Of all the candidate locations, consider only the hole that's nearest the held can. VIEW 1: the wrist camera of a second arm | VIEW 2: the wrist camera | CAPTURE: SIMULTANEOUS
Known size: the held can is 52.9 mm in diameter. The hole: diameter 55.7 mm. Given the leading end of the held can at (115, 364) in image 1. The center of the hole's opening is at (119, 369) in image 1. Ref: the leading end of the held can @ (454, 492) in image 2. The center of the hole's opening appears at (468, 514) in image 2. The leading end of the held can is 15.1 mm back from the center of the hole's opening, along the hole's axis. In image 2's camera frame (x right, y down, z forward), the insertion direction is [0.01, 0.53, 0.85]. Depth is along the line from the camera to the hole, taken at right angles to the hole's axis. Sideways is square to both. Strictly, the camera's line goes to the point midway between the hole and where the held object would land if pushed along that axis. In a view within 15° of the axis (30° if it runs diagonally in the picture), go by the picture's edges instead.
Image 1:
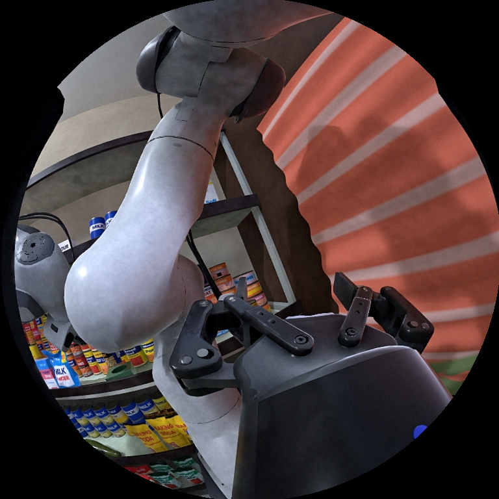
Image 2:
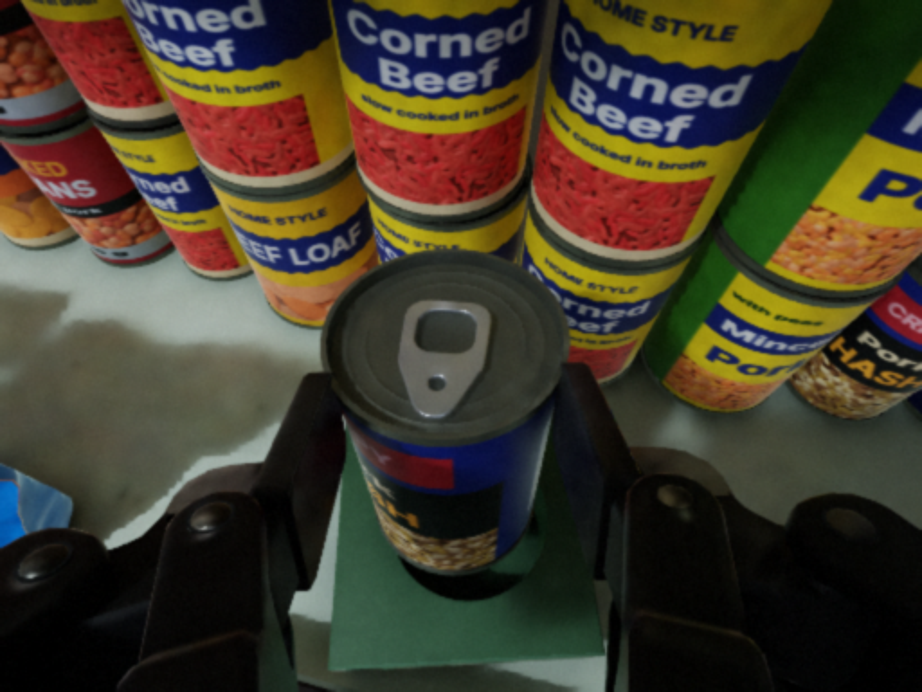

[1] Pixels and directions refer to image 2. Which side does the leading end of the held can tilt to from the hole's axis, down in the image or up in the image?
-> Down
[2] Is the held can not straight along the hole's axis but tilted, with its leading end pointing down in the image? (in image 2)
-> Yes
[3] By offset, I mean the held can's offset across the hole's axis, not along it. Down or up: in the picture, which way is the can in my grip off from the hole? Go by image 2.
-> up
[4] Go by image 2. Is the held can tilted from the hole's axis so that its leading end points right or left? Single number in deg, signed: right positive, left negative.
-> 0
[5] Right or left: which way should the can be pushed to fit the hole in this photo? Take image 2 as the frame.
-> It should be pushed to the right.
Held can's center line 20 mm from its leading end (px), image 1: (112, 358)
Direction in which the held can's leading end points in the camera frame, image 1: [0.45, 0.88, -0.17]
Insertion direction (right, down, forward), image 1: [0.37, 0.93, -0.07]
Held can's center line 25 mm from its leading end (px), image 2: (452, 456)
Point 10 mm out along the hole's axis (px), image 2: (468, 506)
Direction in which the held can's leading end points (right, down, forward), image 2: [0.02, 0.63, 0.77]
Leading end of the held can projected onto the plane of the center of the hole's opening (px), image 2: (455, 504)
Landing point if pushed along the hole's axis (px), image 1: (118, 369)
